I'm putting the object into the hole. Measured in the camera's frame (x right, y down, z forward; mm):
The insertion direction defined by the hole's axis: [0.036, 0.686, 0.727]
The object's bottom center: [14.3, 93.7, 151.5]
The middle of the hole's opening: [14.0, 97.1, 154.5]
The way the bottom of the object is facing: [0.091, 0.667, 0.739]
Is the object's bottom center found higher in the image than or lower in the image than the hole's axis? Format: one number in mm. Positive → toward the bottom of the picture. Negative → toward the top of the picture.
-0.4

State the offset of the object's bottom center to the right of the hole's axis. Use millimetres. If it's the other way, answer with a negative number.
0.5

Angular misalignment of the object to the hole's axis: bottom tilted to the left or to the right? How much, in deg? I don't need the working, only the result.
3° right

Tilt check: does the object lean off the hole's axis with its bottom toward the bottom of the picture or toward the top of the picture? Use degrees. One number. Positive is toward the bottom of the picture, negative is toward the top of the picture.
-1
